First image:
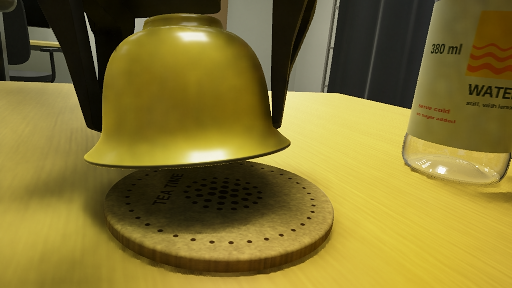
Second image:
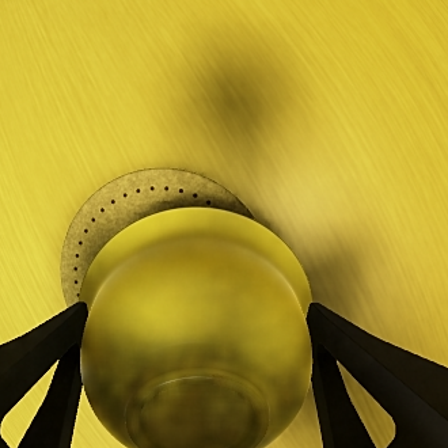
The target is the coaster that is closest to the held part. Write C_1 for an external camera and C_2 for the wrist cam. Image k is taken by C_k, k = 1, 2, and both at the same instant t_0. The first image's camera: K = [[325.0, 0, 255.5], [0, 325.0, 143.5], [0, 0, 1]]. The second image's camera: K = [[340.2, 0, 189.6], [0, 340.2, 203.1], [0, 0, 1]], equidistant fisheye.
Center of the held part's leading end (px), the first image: (193, 149)
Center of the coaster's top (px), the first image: (223, 192)
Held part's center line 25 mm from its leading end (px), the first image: (189, 95)
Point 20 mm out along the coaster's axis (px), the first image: (226, 148)
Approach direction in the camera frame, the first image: [-0.09, 0.96, 0.27]
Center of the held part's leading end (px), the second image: (195, 325)
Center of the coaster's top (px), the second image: (158, 281)
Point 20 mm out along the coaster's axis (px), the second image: (145, 293)
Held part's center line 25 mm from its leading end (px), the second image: (195, 359)
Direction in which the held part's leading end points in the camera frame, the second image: [0.02, -0.10, 0.99]
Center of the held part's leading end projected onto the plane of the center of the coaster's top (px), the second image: (200, 314)
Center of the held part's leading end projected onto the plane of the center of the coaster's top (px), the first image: (192, 176)
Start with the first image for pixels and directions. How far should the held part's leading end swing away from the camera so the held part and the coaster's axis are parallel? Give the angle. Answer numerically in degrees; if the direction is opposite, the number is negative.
8
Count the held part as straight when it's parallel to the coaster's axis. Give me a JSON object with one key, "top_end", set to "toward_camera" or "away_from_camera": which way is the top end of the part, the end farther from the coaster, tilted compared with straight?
{"top_end": "away_from_camera"}
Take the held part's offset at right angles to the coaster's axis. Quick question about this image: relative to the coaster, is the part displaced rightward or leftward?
It's displaced leftward.
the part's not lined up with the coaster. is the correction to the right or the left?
to the right
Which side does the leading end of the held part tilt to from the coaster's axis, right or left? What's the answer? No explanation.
Right
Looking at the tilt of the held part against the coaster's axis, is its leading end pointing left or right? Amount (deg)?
6° right
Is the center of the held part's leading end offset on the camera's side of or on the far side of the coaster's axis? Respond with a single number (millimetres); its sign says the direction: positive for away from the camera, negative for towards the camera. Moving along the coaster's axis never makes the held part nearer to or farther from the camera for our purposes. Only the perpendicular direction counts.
16.6
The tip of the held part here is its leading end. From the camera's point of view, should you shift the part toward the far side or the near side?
The near side
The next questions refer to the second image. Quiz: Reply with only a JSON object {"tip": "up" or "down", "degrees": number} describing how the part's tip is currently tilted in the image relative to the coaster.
{"tip": "up", "degrees": 6}
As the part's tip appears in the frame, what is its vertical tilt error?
Tip tilted up
